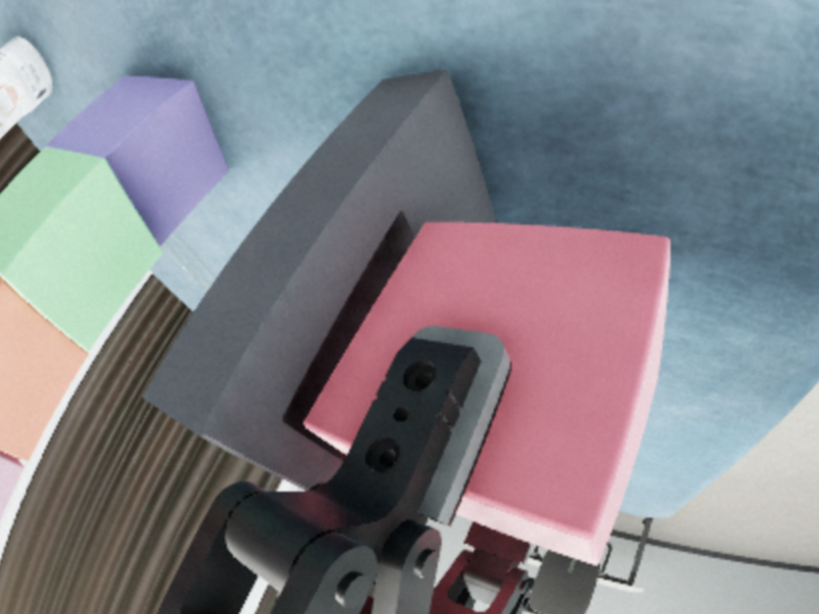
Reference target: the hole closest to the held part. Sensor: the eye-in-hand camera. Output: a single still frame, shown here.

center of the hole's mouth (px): [397, 367]
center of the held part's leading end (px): [418, 374]
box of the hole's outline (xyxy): [280, 208, 463, 493]
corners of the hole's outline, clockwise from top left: [401, 208], [463, 336], [395, 493], [280, 420]
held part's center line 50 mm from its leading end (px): [566, 414]
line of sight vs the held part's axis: 57 degrees
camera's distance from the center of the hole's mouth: 13.9 cm
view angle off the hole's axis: 59 degrees
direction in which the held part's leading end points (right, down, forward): [-0.82, -0.18, 0.54]
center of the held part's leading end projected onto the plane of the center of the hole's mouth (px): [404, 371]

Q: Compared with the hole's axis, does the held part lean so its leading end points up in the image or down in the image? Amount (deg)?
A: up, 2 degrees

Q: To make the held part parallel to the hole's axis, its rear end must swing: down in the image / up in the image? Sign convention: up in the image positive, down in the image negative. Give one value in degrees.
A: 2

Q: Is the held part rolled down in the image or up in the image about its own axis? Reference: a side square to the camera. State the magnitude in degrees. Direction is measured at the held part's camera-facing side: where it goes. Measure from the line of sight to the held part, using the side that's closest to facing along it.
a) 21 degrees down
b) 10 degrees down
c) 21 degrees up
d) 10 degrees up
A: c

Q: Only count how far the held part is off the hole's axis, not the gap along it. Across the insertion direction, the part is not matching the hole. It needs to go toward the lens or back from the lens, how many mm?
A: Toward the lens, 4.8 mm.

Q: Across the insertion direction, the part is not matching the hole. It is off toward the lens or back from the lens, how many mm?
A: Back from the lens, 4.8 mm.

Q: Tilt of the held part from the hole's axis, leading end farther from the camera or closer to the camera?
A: farther
